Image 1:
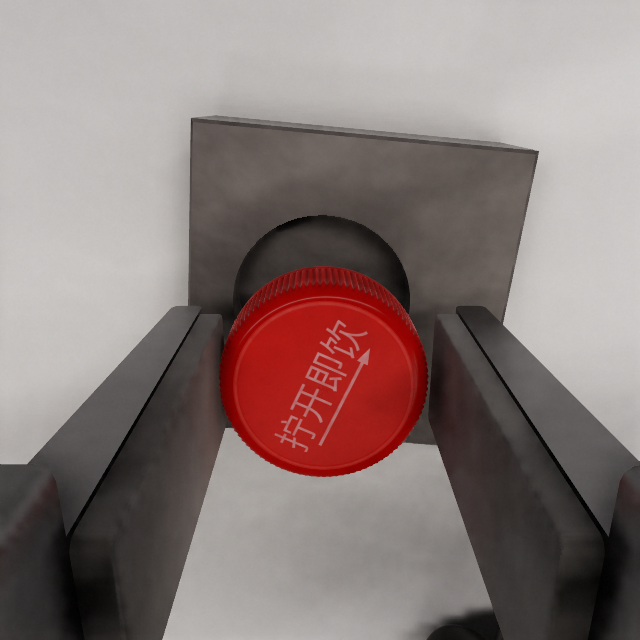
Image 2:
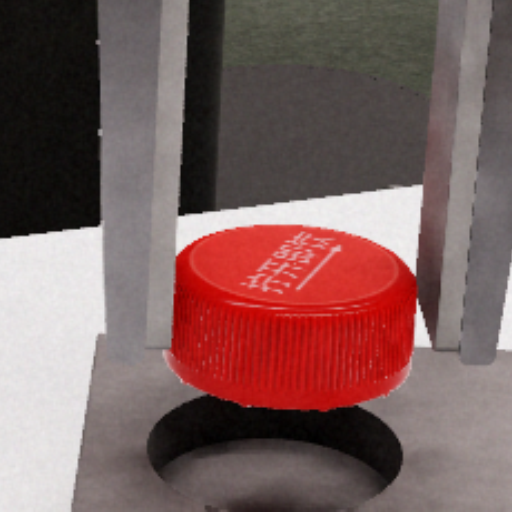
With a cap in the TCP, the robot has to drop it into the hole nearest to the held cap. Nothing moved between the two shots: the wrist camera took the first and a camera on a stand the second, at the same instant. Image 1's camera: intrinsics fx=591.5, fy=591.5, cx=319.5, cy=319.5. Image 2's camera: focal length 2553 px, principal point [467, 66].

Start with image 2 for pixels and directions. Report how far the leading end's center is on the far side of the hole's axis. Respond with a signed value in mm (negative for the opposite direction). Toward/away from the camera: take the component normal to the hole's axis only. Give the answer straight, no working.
-4
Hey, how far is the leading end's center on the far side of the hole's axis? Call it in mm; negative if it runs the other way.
-4
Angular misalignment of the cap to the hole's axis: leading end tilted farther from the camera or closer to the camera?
Closer
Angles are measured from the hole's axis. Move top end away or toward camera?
toward
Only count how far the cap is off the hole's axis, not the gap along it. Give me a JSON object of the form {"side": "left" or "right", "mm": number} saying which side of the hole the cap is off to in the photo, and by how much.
{"side": "right", "mm": 1}
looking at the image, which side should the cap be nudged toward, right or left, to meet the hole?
left
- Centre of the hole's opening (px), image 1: [321, 303]
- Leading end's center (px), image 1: [322, 358]
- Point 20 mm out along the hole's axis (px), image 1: [320, 346]
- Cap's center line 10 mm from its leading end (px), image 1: [323, 381]
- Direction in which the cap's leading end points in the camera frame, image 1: [-0.01, -0.28, 0.96]
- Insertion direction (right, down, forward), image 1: [0.01, -0.34, 0.94]
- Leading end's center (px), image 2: [287, 360]
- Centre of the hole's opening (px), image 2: [275, 449]
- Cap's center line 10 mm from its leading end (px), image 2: [293, 283]
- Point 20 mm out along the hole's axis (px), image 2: [284, 304]
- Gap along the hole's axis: 15 mm
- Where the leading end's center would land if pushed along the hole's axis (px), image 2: [281, 466]
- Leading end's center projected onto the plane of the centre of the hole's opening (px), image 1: [323, 325]
